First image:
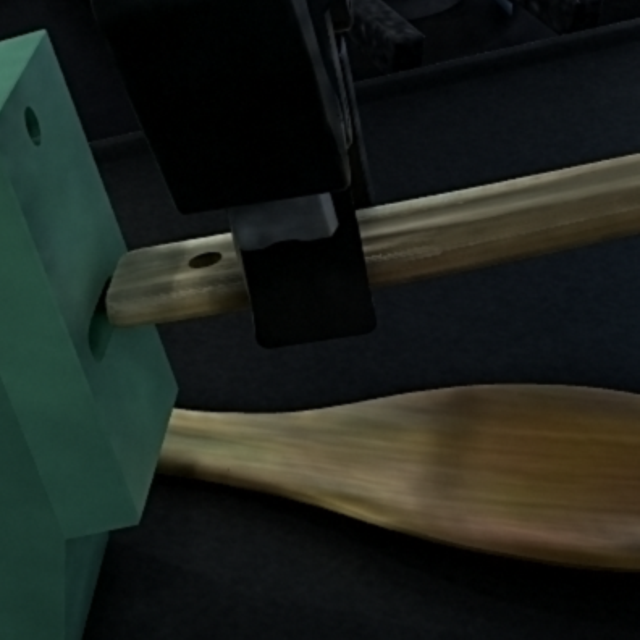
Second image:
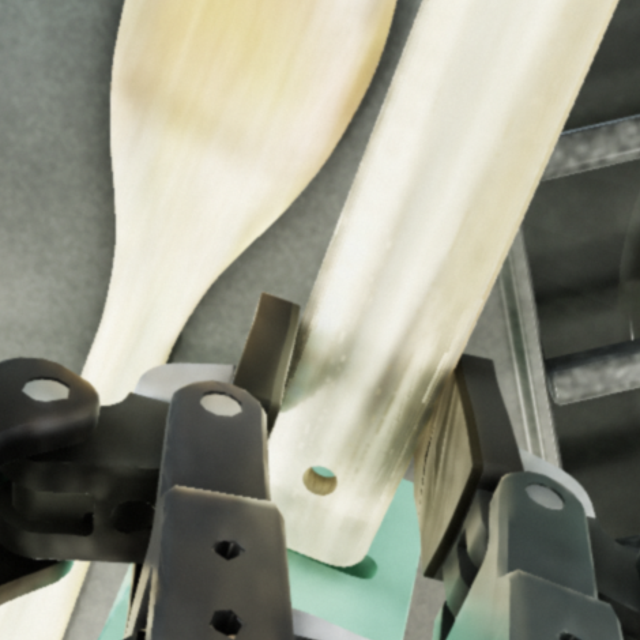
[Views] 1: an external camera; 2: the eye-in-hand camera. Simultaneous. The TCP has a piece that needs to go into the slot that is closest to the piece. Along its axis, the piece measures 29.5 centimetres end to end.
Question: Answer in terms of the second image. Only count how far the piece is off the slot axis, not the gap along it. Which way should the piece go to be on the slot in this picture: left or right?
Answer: right
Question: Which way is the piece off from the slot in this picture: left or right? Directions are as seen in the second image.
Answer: left
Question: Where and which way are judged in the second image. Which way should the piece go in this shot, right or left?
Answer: It should go right.
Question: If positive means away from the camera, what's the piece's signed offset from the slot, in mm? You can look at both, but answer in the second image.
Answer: -3 mm
